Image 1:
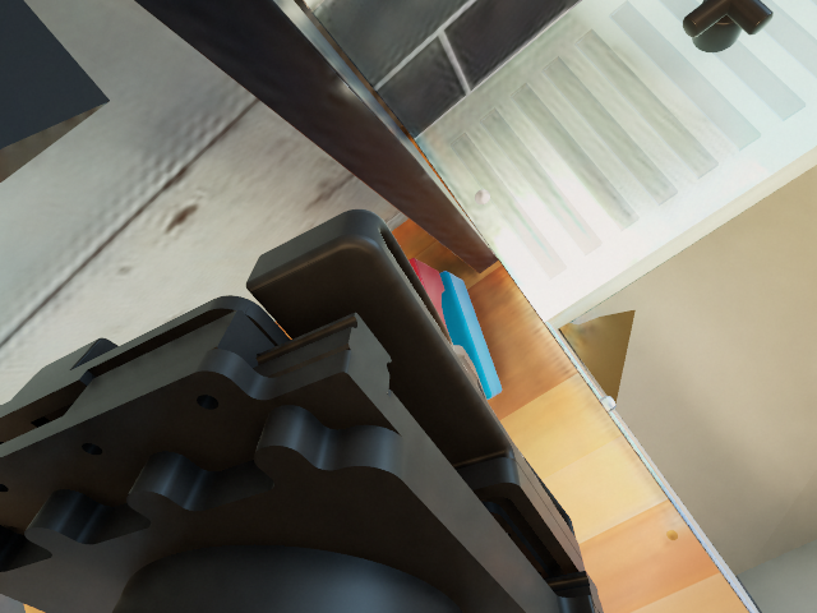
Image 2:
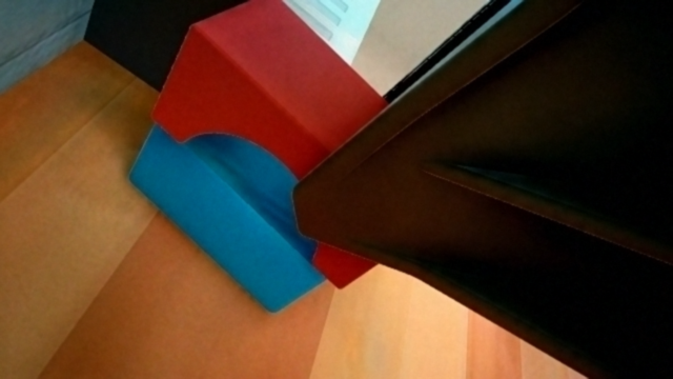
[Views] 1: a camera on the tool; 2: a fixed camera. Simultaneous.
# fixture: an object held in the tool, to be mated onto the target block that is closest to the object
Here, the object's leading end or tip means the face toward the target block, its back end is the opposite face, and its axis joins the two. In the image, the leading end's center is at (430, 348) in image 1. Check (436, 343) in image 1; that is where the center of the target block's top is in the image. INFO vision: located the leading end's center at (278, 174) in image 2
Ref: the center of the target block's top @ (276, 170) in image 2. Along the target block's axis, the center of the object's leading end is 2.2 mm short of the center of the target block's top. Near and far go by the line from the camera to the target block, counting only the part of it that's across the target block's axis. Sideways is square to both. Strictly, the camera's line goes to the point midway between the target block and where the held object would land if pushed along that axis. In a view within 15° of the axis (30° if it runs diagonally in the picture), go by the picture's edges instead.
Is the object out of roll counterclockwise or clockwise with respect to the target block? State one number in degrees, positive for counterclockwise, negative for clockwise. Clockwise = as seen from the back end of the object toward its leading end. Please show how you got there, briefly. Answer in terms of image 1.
Across its leading end, its midline runs from (408, 283) to (453, 418)
Matched to the target block, that would run from (408, 283) to (452, 418)
So it's rolled about 1° counterclockwise
So: 1
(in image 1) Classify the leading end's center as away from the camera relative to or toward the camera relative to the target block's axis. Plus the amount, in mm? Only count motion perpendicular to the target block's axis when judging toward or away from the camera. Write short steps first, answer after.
Image 1: leading end at (430, 348), target block at (436, 343)
Image 2: leading end at (278, 174), target block at (276, 170)
Let g be the gap along the axis, d the offset away from image 1's camera, and s the offset downward in image 1
s ≈ 2.2 mm
In image 1 it looks 2.7 mm out along the axis: 0.3 g + 0.95 d - 0.02 s = 2.7
In image 2 it looks -0.4 mm out along the axis: 0.71 g - 0.64 d - 0.29 s = -0.4
Solving: g = 2.3 mm, d = 2.2 mm
So: 2.2 mm away
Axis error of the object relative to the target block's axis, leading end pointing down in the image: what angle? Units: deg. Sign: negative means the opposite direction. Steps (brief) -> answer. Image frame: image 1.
Leading end at (430, 348)
10 mm back along its center line: (421, 348)
If it were straight, that would be at (422, 348)
The difference has a component of 0.2 px up in the image
At about 2.49 px/mm, that's 0.2 / 2.49 = 0.1 mm
Its back end leans asin(0.1 / 10) = 1° that way, so its leading end points down in the image
So: 1
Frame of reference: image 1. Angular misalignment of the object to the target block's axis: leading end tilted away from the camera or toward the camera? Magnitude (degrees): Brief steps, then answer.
If it were straight, the object would be seen about 18° from end-on
It's seen about 19° from end-on
Its back end leans 19 - 18 = 1° away from the camera, so its leading end points toward the camera
So: 1° toward
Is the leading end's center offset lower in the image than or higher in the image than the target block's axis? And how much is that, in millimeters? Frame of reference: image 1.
2.2 mm lower
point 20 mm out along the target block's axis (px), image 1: (421, 342)
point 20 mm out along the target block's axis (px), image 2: (316, 125)
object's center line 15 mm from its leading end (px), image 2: (307, 140)
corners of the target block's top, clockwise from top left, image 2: (157, 116), (230, 75), (371, 213), (328, 280)
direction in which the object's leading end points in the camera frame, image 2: [-0.55, 0.51, 0.67]
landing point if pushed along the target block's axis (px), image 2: (274, 178)
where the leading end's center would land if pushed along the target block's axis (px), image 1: (431, 348)
